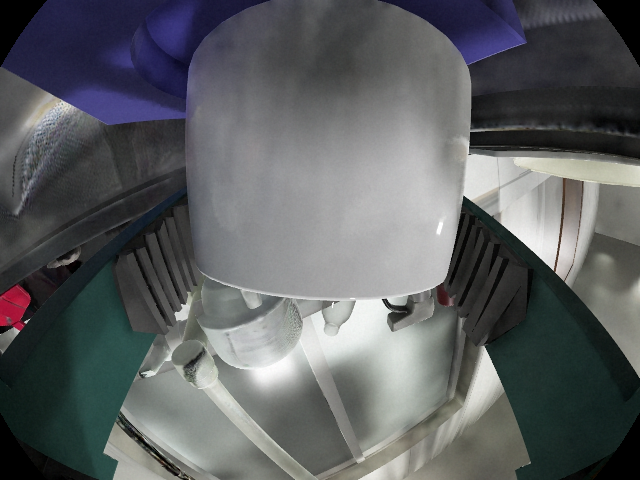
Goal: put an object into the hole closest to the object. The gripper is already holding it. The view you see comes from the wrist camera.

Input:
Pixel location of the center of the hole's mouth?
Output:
(256, 69)

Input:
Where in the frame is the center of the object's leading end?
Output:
(329, 95)

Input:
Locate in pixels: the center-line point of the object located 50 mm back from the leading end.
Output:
(321, 262)

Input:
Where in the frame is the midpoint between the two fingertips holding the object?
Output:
(323, 218)

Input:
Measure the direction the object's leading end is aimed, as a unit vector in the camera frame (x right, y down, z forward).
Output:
[0.05, -1.00, -0.08]

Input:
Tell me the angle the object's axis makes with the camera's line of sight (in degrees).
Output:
62 degrees

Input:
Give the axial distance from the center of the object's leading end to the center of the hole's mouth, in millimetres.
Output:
12.5 mm

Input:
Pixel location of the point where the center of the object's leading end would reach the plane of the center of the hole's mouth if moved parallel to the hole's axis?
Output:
(330, 62)

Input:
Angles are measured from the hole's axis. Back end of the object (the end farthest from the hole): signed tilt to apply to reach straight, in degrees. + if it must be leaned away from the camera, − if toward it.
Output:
5°

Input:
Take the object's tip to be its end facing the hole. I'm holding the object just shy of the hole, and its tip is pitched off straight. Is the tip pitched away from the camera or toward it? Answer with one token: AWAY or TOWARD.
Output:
AWAY

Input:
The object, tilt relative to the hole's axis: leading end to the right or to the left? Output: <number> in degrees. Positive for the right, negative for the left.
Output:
1

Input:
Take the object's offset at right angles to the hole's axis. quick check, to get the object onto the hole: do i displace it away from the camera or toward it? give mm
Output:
away from the camera, 7.6 mm

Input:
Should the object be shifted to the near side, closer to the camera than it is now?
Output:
No

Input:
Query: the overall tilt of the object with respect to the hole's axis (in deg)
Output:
5 degrees
